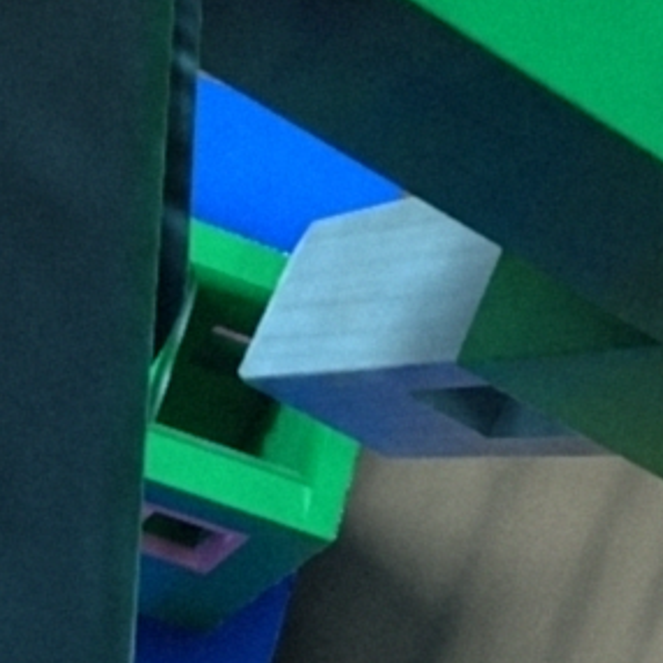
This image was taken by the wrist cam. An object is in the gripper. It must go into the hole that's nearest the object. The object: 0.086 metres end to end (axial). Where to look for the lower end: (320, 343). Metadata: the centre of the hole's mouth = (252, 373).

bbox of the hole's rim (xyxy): [144, 267, 354, 481]
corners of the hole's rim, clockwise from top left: (195, 267), (354, 325), (310, 481), (144, 424)
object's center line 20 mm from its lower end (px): (437, 329)
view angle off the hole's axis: 22°
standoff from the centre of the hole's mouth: 30.0 mm
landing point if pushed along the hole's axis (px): (228, 439)
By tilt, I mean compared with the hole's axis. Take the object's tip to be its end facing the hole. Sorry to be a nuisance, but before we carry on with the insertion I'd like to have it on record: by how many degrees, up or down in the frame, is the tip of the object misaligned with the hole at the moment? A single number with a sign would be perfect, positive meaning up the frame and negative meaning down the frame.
+13°
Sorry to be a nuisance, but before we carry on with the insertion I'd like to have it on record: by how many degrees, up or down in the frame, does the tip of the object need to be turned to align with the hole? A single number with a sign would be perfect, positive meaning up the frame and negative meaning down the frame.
-13°
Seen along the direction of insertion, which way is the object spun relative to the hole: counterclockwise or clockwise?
It's spun clockwise.
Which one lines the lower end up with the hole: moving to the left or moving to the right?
right
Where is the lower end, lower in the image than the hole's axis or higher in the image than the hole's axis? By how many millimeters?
6.6 mm lower
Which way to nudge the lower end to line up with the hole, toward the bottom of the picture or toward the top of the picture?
up
